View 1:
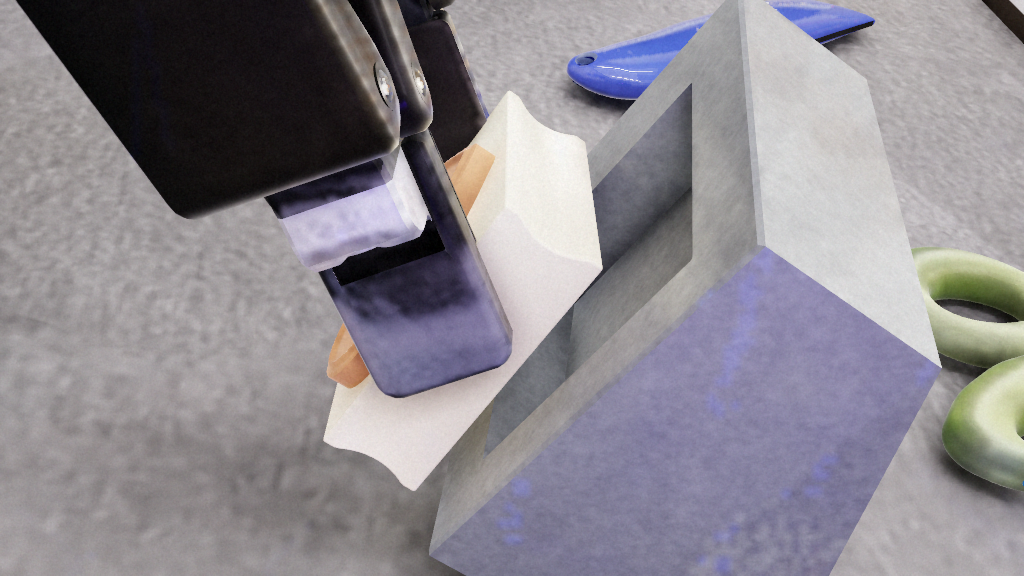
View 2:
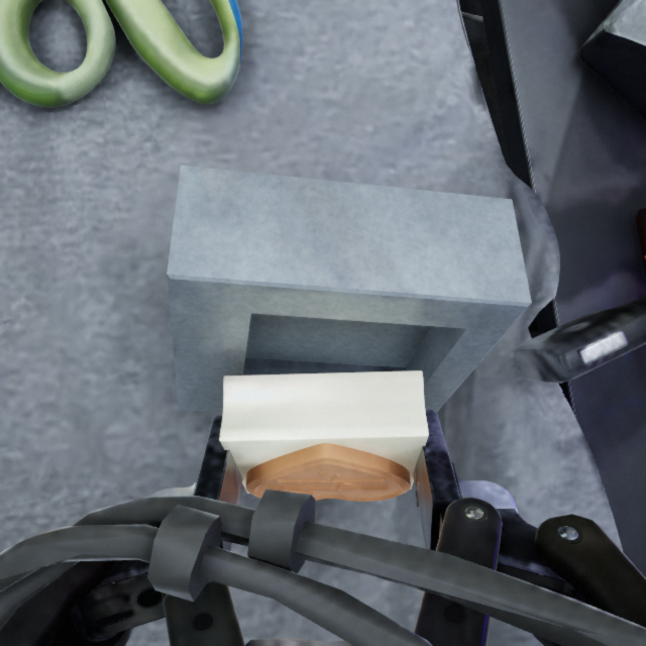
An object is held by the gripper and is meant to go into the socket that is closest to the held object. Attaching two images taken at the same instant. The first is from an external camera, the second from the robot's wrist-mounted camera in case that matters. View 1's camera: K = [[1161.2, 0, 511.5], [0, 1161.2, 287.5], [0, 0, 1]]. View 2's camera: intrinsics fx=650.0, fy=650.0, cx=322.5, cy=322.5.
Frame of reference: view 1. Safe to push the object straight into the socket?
Not yet. Turn the object 11° clockwise, as seen from its back end. Shift the object 14 mm up in the image and 11 mm toward the camera. Then push it straight in.
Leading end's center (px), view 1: [505, 306]
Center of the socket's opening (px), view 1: [590, 265]
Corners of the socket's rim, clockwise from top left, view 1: [692, 82], [692, 259], [482, 460], [519, 269]
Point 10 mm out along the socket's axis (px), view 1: [542, 233]
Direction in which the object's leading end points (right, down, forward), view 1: [0.81, 0.51, 0.27]
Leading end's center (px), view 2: [325, 408]
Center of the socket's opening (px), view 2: [341, 367]
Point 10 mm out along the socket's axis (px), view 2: [342, 401]
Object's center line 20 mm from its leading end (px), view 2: [326, 477]
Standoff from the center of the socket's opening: 5 mm
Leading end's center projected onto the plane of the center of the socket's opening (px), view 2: [325, 391]
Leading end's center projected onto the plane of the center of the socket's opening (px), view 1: [530, 322]
